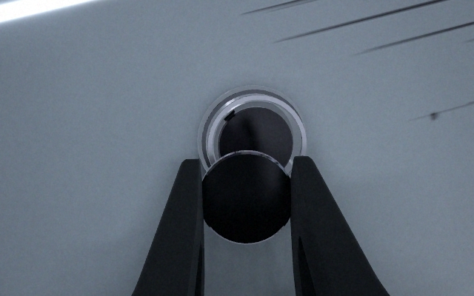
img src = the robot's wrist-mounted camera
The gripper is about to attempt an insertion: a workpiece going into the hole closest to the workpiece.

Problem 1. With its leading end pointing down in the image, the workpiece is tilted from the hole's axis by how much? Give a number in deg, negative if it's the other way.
-0.5
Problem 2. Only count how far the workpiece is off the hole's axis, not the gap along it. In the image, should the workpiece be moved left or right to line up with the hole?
Right
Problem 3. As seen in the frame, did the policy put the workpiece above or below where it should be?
Below
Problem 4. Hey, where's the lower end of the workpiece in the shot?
(246, 195)
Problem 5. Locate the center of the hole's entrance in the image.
(257, 145)
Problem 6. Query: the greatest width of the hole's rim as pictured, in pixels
88 px
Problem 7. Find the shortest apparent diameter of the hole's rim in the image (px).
85 px
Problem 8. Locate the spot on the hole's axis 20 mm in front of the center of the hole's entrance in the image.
(273, 160)
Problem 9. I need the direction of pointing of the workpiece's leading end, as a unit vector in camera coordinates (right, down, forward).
[-0.02, -0.18, 0.98]
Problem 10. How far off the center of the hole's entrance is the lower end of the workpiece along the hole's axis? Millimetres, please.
Can't tell exactly from nearly end-on: roughly 17 to 31 mm. A look from the side would help.
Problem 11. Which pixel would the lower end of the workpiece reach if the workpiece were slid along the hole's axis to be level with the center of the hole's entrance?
(233, 173)
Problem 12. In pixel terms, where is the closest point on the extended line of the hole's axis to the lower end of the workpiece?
(275, 162)
